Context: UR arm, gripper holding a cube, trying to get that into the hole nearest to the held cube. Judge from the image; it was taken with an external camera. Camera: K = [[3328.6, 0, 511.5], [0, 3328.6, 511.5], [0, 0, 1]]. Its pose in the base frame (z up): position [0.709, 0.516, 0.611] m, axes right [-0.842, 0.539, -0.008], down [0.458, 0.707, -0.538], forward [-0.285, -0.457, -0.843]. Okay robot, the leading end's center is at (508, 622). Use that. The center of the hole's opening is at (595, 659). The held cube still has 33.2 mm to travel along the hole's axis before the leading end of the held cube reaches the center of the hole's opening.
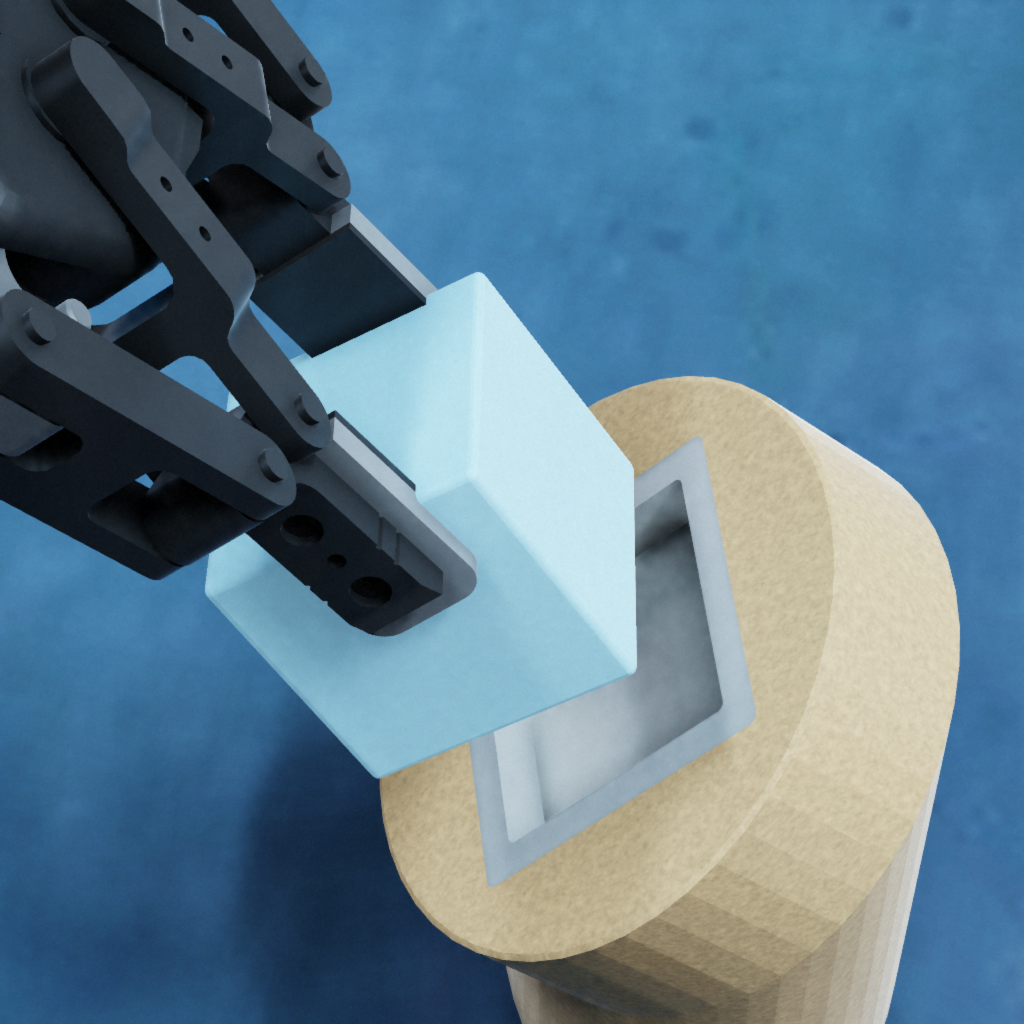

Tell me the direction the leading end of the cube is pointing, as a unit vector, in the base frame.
[-0.31, 0.47, -0.83]

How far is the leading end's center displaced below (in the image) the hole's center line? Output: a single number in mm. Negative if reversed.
+1.4

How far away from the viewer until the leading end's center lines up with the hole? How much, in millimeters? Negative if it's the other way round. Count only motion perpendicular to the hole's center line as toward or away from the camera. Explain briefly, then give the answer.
Leading end at (508, 622), hole at (595, 659)
Gap along the axis ≈ 33.2 mm
Pushed straight in, it lands at (641, 693)
Its miss has a component of 56.5 px toward the viewer
Scale that way ≈ 3.7 px/mm
Offset = 56.5 / 3.7 = 15.3 mm
Answer: +15.3

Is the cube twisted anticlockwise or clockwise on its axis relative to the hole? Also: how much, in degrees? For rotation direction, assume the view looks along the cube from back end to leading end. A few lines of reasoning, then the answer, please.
Across its leading end, its midline runs from (382, 675) to (637, 567)
Matched to the hole, that would run from (382, 677) to (637, 565)
So it's rolled about 1° clockwise
Answer: 1 degree clockwise

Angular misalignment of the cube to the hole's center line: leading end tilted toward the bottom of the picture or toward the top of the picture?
Down

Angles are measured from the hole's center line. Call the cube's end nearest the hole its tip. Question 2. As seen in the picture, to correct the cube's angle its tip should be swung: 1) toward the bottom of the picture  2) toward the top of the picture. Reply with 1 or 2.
2

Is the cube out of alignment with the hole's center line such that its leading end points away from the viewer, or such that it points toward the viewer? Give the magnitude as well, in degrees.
0 degrees

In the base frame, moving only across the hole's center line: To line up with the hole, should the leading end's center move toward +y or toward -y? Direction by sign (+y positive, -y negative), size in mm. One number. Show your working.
Move toward the bottom of the picture ≈ -1.4 mm, along [0.81, 0.38, -0.45]
Move away from the viewer ≈ 15.3 mm, along [0.11, -0.84, -0.52]
y: -1.4 × 0.38 + 15.3 × -0.84 = -13.4 mm
Answer: -13.4

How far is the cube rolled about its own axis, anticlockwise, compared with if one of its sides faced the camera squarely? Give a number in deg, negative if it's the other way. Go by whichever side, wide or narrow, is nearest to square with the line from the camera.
-28

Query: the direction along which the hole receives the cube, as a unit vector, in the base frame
[-0.58, 0.38, -0.73]
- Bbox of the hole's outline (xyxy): [478, 476, 724, 845]
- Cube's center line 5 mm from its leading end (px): (492, 603)
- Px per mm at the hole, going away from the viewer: 3.6
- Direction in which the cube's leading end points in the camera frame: [0.52, 0.64, 0.57]
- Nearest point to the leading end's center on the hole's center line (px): (463, 589)
